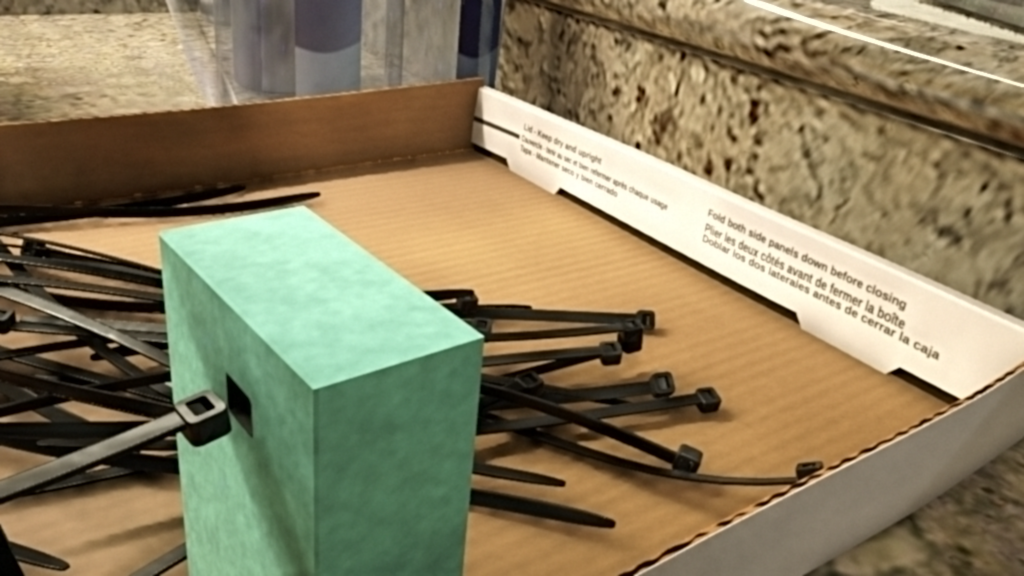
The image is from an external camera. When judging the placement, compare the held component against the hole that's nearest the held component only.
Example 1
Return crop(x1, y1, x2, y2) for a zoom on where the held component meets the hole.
crop(0, 200, 320, 520)
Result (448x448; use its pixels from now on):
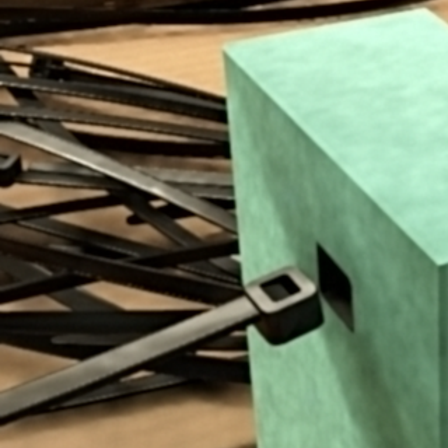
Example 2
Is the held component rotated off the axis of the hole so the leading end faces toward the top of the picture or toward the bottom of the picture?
up
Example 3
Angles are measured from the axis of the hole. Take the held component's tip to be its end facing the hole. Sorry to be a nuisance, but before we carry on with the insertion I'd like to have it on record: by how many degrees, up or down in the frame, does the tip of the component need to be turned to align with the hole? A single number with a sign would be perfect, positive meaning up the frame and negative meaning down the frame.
-4°
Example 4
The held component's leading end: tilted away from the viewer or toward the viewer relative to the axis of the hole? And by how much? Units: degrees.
1° toward
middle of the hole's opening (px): (334, 286)
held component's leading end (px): (313, 292)
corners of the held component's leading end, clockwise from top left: (298, 259), (325, 290), (329, 325), (302, 293)
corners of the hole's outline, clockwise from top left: (317, 242), (350, 280), (352, 331), (320, 292)
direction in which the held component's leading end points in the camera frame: [0.77, -0.29, 0.58]
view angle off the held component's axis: 74°
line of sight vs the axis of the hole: 72°
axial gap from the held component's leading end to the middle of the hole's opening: 2.6 mm
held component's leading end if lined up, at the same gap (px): (313, 293)
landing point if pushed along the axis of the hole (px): (335, 285)
